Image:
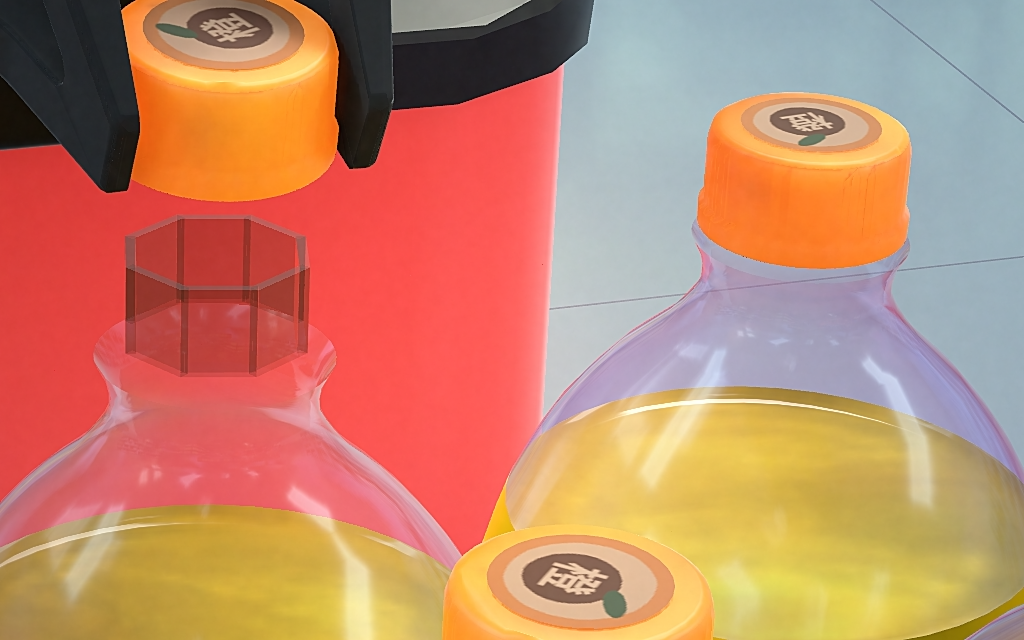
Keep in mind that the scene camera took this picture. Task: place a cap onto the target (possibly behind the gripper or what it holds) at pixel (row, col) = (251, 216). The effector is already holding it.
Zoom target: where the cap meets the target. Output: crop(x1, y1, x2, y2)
crop(0, 0, 480, 480)
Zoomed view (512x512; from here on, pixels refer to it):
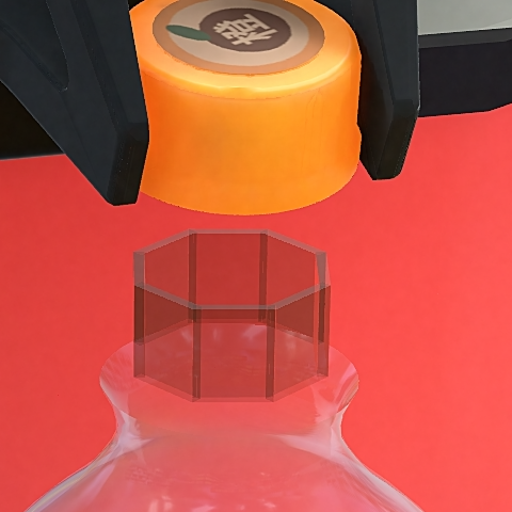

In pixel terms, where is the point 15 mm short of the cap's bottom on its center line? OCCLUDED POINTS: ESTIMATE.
[238, 42]

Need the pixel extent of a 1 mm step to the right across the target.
8.0

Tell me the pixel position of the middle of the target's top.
[231, 268]

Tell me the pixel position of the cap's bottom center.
[232, 149]

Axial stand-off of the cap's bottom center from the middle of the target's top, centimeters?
1.60 cm

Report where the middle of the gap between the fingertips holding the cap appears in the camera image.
[266, 162]

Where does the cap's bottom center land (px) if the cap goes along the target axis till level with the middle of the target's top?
[230, 266]

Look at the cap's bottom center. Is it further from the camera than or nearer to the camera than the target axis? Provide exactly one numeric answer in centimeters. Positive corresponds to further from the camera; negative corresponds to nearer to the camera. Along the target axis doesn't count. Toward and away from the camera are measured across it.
0.05

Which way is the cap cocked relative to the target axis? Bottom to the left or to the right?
left

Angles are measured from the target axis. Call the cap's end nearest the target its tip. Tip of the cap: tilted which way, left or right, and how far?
2° to the left

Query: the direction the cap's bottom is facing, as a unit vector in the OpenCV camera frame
[-0.09, 0.84, 0.54]

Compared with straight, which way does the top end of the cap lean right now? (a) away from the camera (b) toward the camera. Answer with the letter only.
b

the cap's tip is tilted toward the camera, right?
no

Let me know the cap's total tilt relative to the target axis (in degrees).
8°
